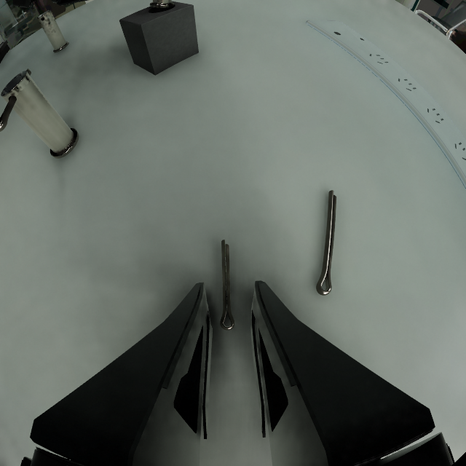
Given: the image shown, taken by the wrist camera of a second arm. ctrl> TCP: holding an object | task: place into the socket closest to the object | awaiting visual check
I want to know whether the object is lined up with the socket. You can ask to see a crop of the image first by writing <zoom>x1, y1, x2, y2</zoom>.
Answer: <zoom>100, 0, 200, 100</zoom>
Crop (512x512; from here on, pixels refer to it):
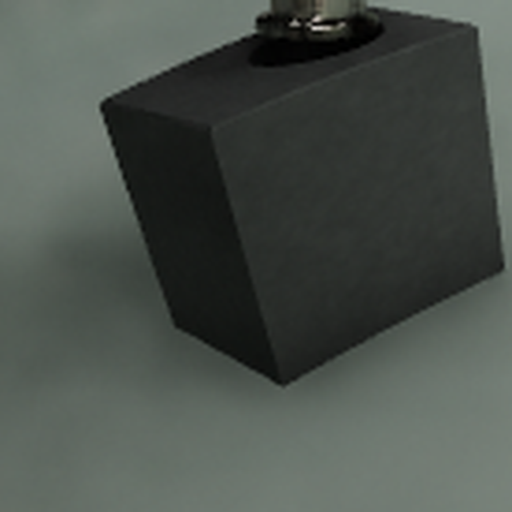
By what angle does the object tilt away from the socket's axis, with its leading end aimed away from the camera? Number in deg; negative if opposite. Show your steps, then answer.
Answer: If it were straight, the object would be seen about 74° from end-on
It's seen about 79° from end-on
Its top leans 79 - 74 = 5° away from the camera, so its leading end points towards the camera
Answer: -5
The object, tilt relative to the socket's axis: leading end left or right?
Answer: left
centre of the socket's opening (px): [315, 42]
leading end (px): [314, 30]
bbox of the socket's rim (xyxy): [247, 20, 384, 66]
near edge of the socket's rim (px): [318, 59]
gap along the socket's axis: 2.8 mm
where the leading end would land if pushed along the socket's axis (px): [317, 45]
